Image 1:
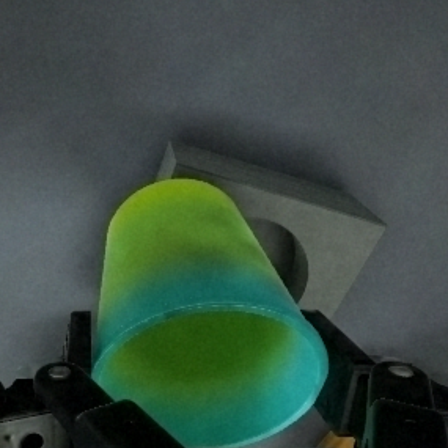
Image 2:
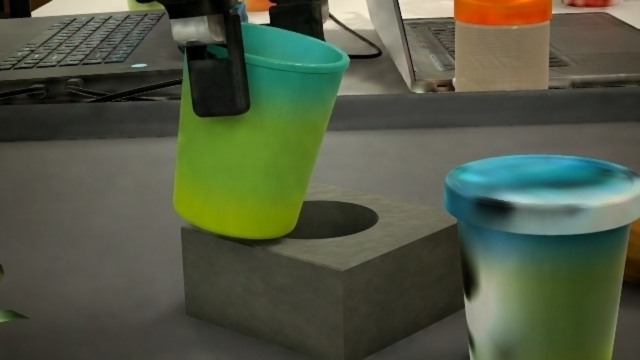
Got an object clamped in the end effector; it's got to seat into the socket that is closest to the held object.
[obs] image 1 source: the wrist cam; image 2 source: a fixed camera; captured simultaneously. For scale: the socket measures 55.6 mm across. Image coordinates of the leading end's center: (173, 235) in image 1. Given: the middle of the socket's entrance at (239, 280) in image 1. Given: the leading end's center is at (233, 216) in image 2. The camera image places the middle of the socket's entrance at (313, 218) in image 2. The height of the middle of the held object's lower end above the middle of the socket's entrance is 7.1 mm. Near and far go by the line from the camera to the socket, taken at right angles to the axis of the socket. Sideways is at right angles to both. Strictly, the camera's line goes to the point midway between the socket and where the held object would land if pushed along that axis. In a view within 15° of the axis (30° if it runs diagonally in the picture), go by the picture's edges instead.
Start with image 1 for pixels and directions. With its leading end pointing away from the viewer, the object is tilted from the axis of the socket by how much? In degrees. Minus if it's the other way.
-13

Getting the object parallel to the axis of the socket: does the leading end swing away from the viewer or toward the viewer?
Away

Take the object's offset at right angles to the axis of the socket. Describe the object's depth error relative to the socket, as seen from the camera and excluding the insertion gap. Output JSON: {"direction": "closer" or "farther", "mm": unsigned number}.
{"direction": "closer", "mm": 31.4}

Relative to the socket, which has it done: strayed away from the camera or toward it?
toward
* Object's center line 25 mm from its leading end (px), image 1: (181, 276)
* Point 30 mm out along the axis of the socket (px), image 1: (254, 317)
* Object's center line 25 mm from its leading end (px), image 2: (244, 160)
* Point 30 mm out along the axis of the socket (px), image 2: (311, 151)
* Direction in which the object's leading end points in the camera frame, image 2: [-0.20, 0.93, 0.30]
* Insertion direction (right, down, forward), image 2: [0.03, 0.96, 0.27]
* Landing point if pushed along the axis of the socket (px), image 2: (234, 233)
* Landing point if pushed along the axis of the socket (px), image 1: (171, 228)
